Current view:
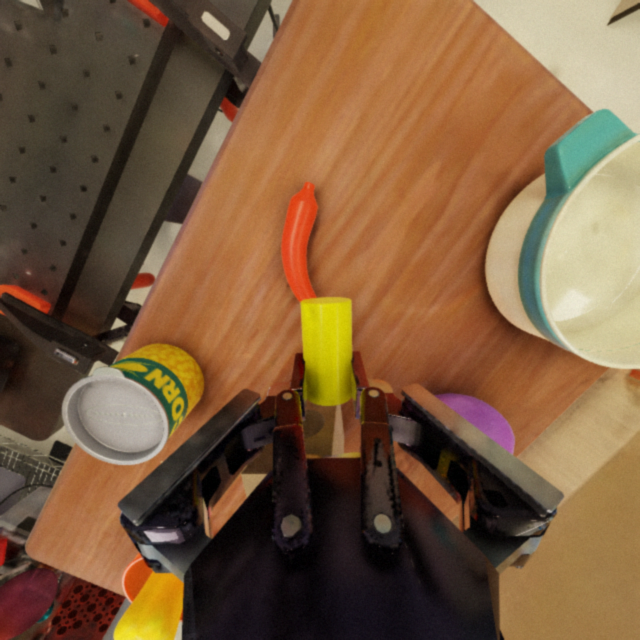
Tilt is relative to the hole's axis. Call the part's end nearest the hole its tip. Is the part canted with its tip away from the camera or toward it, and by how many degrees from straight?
Tip toward the camera, 3°
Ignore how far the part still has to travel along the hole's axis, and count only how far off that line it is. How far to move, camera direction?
6.1 mm away from the camera.
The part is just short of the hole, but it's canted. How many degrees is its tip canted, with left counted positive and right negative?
+5°
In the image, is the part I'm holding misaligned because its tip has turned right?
No
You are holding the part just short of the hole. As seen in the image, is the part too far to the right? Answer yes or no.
Yes
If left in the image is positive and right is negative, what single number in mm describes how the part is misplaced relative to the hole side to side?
-20.2 mm
